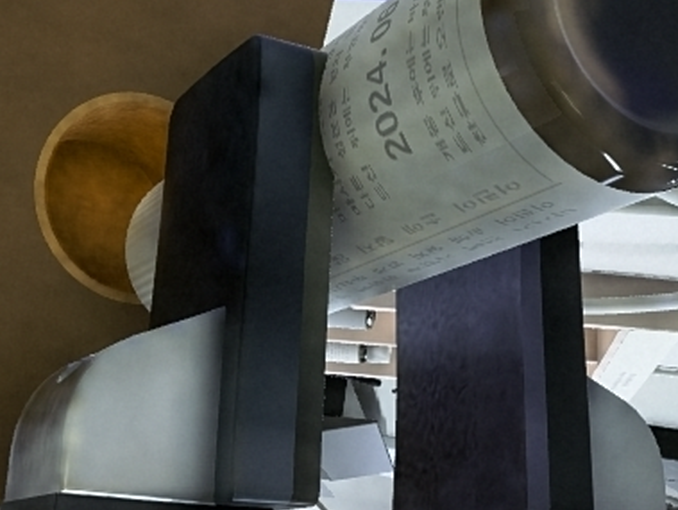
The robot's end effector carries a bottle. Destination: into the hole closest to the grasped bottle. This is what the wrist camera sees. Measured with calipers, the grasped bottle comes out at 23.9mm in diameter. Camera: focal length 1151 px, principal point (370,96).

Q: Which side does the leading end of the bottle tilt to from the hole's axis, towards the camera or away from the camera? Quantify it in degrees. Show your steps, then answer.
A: If it were straight, the bottle would be seen about 28° from end-on
It's seen about 27° from end-on
Its back end leans 28 - 27 = 1° towards the camera, so its leading end points away from the camera
Answer: Away, 1°
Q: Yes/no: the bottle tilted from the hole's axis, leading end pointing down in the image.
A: Yes
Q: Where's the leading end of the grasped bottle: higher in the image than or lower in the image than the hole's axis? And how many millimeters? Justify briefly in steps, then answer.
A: Leading end at (203,255), hole at (140,195)
Gap along the axis ≈ 4.2 mm
Pushed straight in, it lands at (188,261)
Its miss has a component of 79.9 px down in the image
Scale that way ≈ 7.91 px/mm
Offset = 79.9 / 7.91 = 10.1 mm
Answer: Lower, 10.1 mm
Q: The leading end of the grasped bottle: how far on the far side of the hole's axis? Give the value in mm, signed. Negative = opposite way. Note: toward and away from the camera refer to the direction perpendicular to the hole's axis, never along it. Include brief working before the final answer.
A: Leading end at (203,255), hole at (140,195)
Gap along the axis ≈ 4.2 mm
Pushed straight in, it lands at (188,261)
Its miss has a component of 17.1 px away from the camera
Scale that way ≈ 7.2 px/mm
Offset = 17.1 / 7.2 = 2.4 mm
Answer: 2.4
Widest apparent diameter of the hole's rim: 197 px
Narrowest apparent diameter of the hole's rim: 179 px
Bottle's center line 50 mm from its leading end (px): (428,134)
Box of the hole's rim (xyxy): [44, 101, 228, 294]
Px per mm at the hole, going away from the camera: 7.3
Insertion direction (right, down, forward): [-0.56, 0.28, 0.78]
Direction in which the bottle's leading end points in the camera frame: [-0.52, 0.33, 0.79]
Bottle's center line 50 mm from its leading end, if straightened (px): (450,160)
